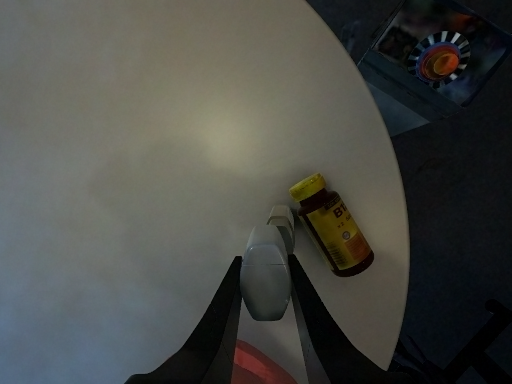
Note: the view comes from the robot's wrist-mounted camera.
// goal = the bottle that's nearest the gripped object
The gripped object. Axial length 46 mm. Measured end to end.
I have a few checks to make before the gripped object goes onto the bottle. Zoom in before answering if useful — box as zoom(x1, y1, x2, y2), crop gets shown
zoom(220, 170, 330, 280)
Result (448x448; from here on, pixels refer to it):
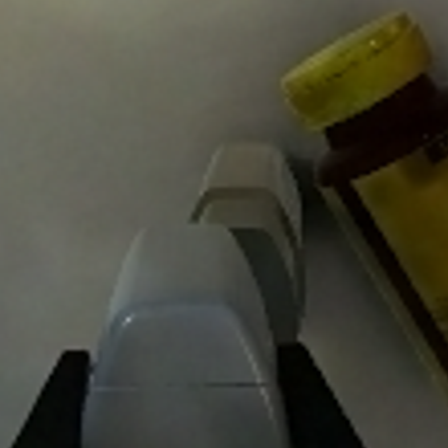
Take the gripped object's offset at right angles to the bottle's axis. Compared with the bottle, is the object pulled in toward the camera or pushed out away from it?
Pulled in
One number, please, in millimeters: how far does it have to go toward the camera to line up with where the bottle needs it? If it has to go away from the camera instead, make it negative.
-1.4 mm
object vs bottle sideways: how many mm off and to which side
8.5 mm, left
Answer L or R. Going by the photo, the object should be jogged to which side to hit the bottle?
R
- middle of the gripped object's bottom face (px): [188, 345]
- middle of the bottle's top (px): [237, 325]
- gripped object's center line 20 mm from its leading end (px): [187, 389]
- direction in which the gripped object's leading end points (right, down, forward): [0.05, -0.10, 0.99]
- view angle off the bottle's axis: 20°
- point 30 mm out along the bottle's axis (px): [230, 385]
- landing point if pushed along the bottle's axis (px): [197, 310]
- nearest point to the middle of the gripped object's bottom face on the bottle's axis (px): [233, 362]
